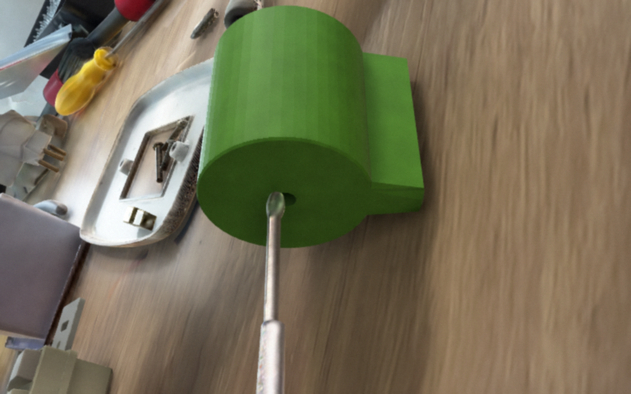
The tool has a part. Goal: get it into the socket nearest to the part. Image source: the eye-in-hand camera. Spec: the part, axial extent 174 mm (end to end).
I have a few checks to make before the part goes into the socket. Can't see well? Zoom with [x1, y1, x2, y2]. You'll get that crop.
[170, 160, 350, 340]
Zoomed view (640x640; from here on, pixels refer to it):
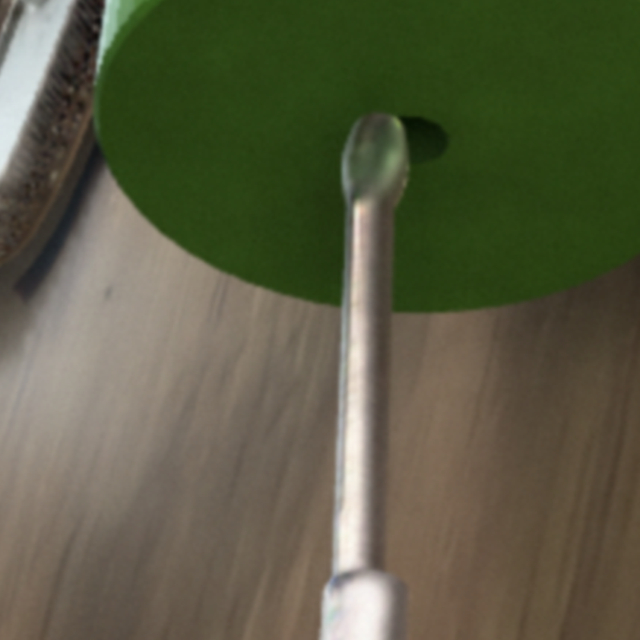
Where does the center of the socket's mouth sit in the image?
(409, 140)
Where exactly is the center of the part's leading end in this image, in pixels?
(378, 127)
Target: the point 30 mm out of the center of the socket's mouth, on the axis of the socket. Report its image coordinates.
(397, 556)
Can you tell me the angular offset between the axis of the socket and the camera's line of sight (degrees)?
52°
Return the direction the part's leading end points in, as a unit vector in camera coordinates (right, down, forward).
[0.00, -0.75, 0.66]
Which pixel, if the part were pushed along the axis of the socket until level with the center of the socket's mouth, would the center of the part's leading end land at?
(378, 115)
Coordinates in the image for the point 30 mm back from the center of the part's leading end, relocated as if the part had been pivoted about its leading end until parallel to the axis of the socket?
(361, 549)
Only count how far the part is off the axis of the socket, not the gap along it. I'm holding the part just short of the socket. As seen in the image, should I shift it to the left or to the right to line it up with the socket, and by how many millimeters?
To the right, 2.0 mm
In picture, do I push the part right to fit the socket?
Yes
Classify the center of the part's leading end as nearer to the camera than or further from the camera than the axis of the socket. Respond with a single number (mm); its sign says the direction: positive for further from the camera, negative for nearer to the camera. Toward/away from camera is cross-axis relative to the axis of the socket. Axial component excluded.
-2.5
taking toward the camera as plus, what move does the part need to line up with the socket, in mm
-2.5 mm
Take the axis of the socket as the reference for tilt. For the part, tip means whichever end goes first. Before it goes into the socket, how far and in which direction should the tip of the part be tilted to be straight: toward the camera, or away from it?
3° toward the camera
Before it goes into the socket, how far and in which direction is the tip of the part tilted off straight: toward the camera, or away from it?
3° away from the camera
